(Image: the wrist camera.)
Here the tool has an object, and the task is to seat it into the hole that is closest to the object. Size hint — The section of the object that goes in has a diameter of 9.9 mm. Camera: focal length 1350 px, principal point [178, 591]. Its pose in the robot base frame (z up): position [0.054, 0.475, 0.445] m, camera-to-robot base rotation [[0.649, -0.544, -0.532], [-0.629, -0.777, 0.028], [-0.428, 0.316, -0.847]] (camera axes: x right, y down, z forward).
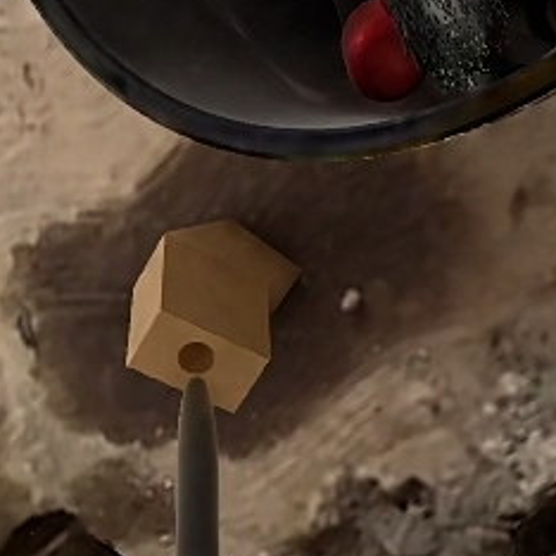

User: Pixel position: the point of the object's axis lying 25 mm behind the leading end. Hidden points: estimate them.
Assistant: [197, 417]
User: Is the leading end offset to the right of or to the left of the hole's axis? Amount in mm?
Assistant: 0.3 mm right
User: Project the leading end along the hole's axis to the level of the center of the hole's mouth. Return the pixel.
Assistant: [197, 365]
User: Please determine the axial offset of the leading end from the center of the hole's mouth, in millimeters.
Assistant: 8.8
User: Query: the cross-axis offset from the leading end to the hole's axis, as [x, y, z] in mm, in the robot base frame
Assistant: [1.9, 1.6, 1.0]
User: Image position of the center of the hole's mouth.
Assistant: [196, 358]
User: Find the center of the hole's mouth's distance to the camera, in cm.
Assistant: 40.7 cm
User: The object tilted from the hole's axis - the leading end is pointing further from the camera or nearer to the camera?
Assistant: Further
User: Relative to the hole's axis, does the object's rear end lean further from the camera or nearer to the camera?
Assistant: Nearer
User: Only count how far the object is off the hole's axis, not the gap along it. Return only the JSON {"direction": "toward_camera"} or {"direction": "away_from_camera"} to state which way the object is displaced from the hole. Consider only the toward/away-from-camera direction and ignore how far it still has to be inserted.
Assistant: {"direction": "away_from_camera"}
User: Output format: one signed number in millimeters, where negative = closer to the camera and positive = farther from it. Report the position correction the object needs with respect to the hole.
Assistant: -2.7
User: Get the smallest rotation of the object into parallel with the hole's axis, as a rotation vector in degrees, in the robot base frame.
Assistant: [7, -8, -5]
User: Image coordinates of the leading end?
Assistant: [196, 382]
